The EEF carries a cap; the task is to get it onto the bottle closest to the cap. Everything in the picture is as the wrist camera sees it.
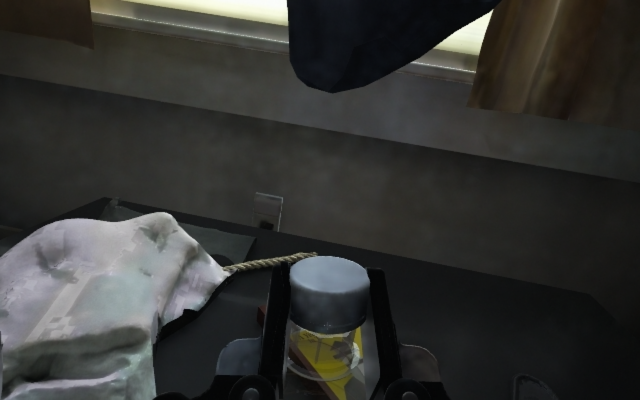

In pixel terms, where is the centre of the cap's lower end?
[326, 308]

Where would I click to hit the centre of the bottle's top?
[324, 316]

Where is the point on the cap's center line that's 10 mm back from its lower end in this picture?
[328, 283]

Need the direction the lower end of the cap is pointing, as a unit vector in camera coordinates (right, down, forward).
[-0.06, 0.96, 0.28]

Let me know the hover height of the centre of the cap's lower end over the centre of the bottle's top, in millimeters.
2.1

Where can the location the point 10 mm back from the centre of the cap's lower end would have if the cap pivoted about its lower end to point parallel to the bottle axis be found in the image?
[331, 284]

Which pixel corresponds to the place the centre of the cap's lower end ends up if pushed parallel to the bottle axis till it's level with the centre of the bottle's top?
[325, 313]

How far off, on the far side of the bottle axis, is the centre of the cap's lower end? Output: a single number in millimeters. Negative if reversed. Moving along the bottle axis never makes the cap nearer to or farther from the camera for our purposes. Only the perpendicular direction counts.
+1.5

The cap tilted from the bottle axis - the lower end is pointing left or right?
right

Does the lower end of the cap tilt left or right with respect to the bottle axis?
right
